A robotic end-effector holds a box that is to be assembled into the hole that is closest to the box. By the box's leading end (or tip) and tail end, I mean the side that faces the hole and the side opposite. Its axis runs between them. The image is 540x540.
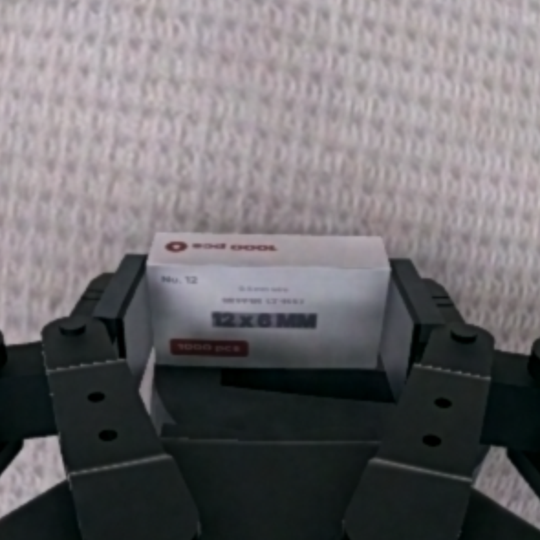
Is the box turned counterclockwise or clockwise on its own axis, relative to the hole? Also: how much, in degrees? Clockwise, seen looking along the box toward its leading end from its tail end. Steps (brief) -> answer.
Across its leading end, its midline runs from (159, 346) to (372, 350)
Matched to the hole, that would run from (159, 348) to (372, 348)
So it's rolled about 1° clockwise
So: Clockwise, 1°

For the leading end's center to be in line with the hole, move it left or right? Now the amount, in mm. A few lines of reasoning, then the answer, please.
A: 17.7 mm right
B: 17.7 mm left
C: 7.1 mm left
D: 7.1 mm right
Leading end at (266, 349), hole at (328, 380)
Gap along the axis ≈ 5.7 mm
Pushed straight in, it lands at (262, 368)
Its miss has a component of 67.6 px left
Scale that way ≈ 3.83 px/mm
Offset = 67.6 / 3.83 = 17.7 mm
So: A

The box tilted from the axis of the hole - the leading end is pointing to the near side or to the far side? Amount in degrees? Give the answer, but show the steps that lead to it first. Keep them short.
If it were straight, the box would be seen about 61° from end-on
It's seen about 50° from end-on
Its tail end leans 61 - 50 = 11° to the near side, so its leading end points to the far side
So: Far side, 11°

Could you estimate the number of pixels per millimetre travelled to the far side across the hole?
1.9

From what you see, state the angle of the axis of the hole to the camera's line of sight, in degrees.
60°

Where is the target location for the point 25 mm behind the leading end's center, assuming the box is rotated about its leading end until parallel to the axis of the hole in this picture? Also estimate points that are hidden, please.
(282, 260)
